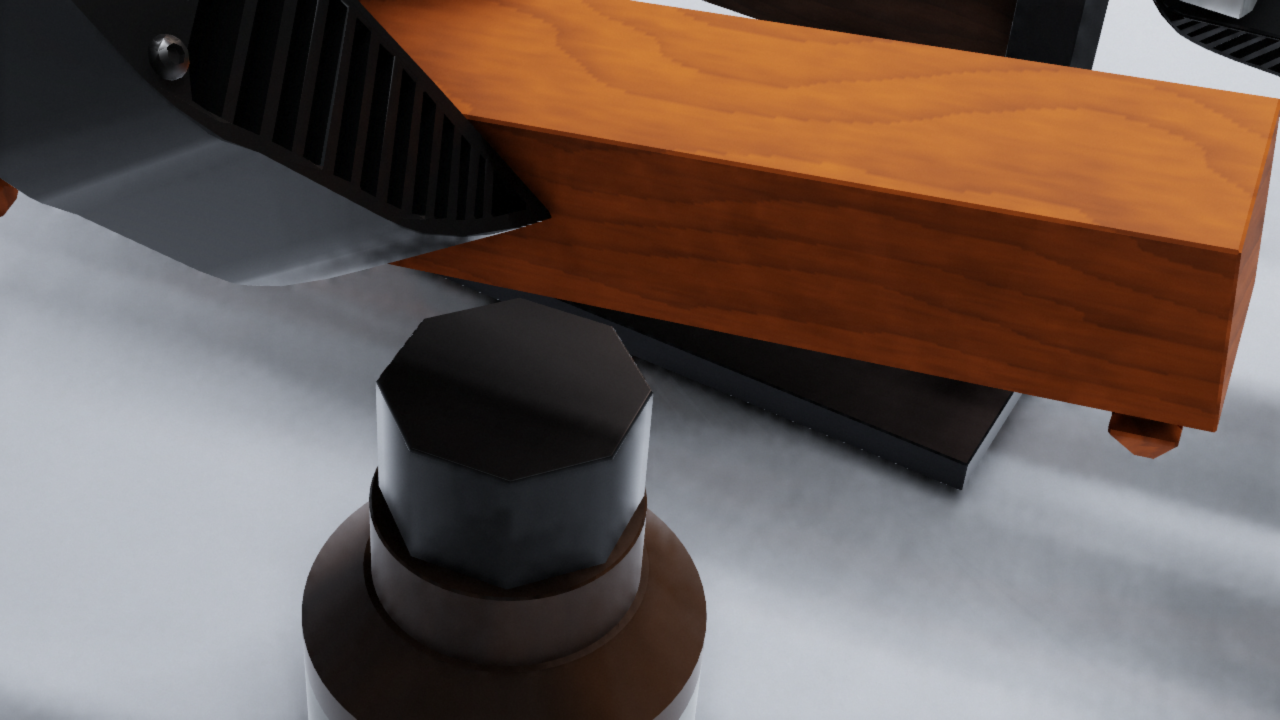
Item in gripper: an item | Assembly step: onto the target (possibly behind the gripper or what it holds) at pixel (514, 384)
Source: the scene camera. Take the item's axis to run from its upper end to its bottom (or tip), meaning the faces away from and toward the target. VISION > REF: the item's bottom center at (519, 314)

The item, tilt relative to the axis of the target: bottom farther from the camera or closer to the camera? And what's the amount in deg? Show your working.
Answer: If it were straight, the item would be seen about 50° from end-on
It's seen about 43° from end-on
Its upper end leans 50 - 43 = 7° closer to the camera, so its bottom points farther from the camera
So: Farther, 7 degrees
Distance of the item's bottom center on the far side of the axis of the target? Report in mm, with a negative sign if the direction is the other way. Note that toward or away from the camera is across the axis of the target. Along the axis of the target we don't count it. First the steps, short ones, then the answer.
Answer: Bottom at (519, 314), target at (514, 384)
Gap along the axis ≈ 9.3 mm
Pushed straight on, it lands at (517, 374)
Its miss has a component of 10.0 px farther from the camera
Scale that way ≈ 5.73 px/mm
Offset = 10.0 / 5.73 = 1.7 mm
So: 1.7
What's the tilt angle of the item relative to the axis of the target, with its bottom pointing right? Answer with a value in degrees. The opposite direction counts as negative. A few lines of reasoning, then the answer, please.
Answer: Bottom at (519, 314)
30 mm back along its center line: (471, 121)
If it were straight, that would be at (526, 96)
The difference has a component of 53.8 px left
At about 9.62 px/mm, that's 53.8 / 9.62 = 5.6 mm
Its upper end leans asin(5.6 / 30) = 11° that way, so its bottom points right
So: 11
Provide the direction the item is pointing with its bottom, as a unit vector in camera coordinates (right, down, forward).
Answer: [0.12, 0.65, 0.75]
